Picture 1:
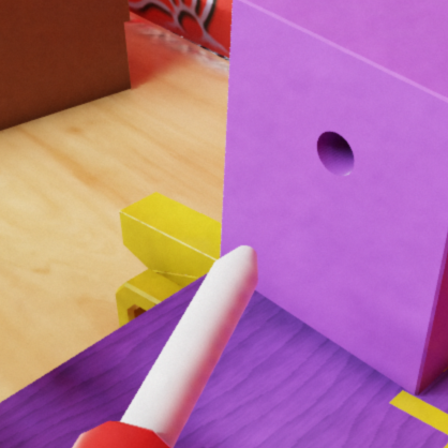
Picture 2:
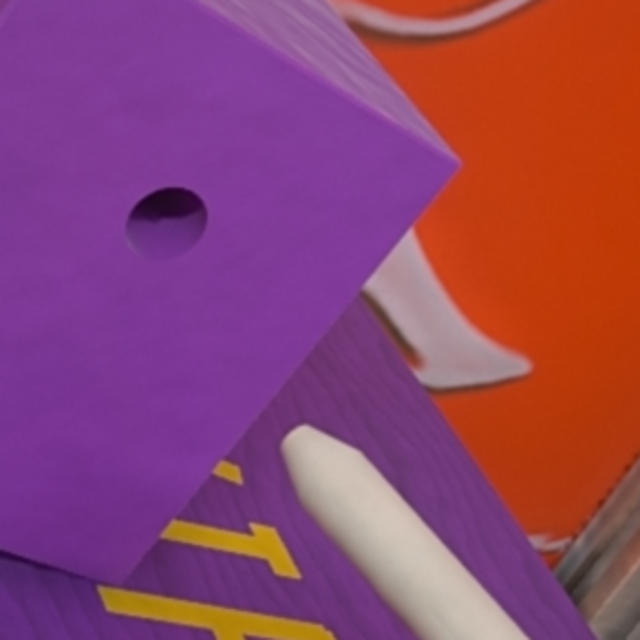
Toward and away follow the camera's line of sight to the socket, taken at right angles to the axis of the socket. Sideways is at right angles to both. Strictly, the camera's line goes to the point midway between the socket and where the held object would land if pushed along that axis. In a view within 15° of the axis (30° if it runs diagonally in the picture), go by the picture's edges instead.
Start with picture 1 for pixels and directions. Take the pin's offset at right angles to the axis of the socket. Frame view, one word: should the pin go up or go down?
up
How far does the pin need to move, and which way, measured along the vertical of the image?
7.2 mm toward the top
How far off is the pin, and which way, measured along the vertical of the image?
7.2 mm toward the bottom
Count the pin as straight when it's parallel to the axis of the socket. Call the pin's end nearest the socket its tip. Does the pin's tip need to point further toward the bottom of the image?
Yes
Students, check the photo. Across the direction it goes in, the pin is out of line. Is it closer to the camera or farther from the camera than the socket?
Closer
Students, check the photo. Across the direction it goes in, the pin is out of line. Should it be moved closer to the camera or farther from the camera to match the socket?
Farther
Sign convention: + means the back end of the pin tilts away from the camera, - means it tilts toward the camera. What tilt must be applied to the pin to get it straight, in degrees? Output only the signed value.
+16
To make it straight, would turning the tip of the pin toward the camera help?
Yes
